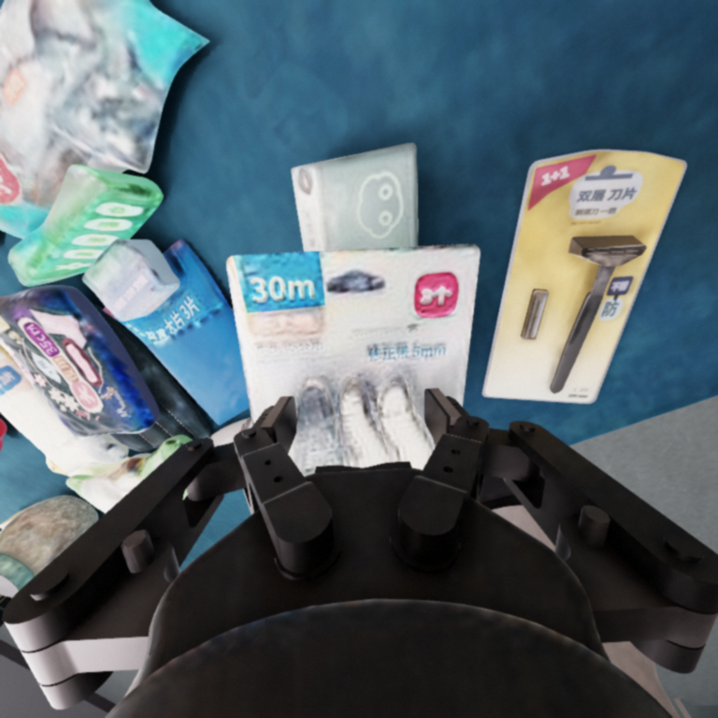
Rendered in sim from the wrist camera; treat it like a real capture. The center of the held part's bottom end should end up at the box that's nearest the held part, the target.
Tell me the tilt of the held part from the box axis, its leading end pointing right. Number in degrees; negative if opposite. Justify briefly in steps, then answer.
Leading end at (361, 407)
20 mm back along its center line: (362, 423)
If it were straight, that would be at (356, 428)
The difference has a component of 4.6 px right
At about 1.9 px/mm, that's 4.6 / 1.9 = 2.4 mm
Its rear end leans asin(2.4 / 20) = 7° that way, so its leading end points left
Final answer: -7
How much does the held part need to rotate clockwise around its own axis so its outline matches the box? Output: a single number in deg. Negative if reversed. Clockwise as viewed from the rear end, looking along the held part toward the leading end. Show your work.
Across its leading end, its midline runs from (252, 412) to (468, 401)
Matched to the box, that would run from (252, 417) to (468, 396)
So it's rolled about 2° clockwise
Final answer: -2
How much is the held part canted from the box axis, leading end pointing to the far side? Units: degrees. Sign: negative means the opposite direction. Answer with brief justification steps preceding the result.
Leading end at (361, 407)
20 mm back along its center line: (362, 423)
If it were straight, that would be at (356, 428)
The difference has a component of 5.2 px to the near side
At about 1.54 px/mm, that's 5.2 / 1.54 = 3.4 mm
Its rear end leans asin(3.4 / 20) = 10° that way, so its leading end points to the far side
Final answer: +10
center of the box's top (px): (368, 370)
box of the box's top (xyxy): [285, 141, 420, 500]
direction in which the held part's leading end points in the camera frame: [-0.03, -0.25, 0.97]
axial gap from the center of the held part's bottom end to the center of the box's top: 49.5 mm
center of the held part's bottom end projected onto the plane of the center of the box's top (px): (368, 371)
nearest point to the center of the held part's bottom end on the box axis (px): (361, 406)
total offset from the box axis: 0.4 mm
